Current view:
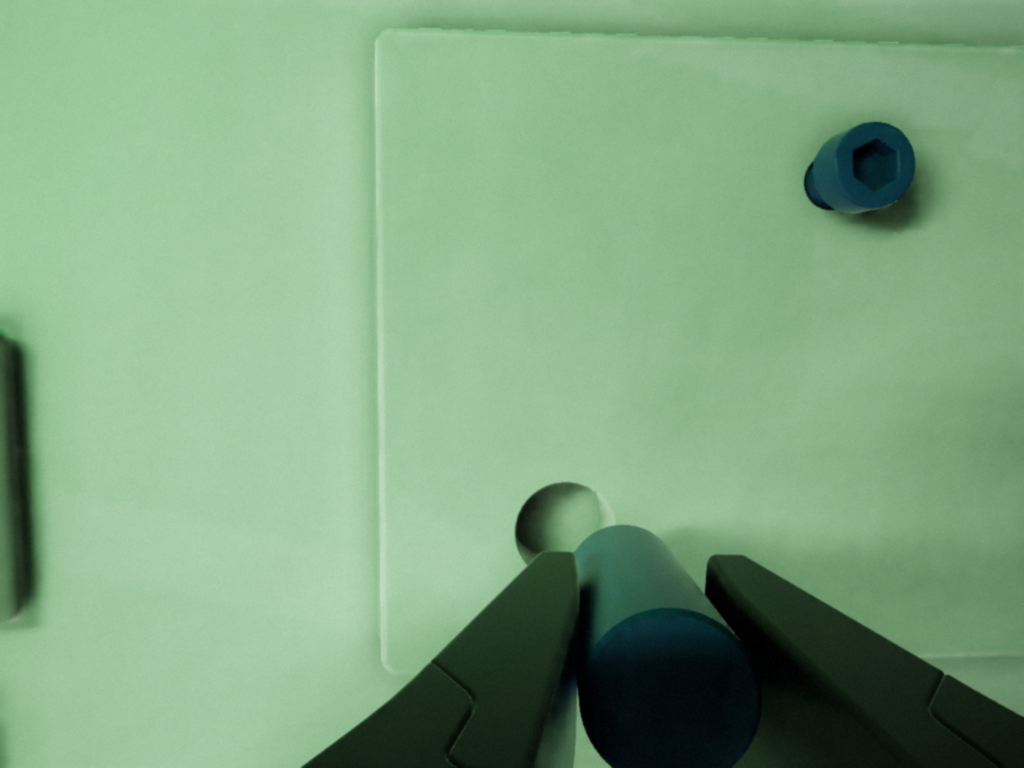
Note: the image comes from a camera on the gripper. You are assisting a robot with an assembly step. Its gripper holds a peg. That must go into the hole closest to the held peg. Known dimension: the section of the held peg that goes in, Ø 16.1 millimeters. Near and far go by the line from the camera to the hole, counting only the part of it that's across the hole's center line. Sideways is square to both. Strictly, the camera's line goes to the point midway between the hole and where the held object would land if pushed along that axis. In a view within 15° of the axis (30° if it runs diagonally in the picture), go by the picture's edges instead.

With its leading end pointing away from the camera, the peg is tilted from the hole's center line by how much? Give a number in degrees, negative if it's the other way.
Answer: +9
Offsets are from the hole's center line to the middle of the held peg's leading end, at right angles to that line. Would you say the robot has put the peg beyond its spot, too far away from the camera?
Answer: Yes
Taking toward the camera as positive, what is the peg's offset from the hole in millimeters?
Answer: -3.6 mm
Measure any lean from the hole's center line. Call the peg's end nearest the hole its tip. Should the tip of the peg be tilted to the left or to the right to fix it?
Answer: The tip should be tilted to the left.
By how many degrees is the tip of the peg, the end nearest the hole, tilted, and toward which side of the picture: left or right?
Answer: 3° to the right
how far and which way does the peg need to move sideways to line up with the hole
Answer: 3.8 mm left
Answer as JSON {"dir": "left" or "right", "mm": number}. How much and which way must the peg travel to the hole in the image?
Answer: {"dir": "left", "mm": 3.8}
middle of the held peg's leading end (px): (622, 580)
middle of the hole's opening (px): (565, 531)
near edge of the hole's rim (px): (540, 489)
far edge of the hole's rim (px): (590, 573)
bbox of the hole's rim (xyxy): [516, 482, 614, 579]
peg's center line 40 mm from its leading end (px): (658, 670)
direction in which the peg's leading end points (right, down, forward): [0.04, 0.00, 1.00]
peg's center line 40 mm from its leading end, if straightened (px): (707, 709)
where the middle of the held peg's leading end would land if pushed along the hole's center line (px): (595, 537)
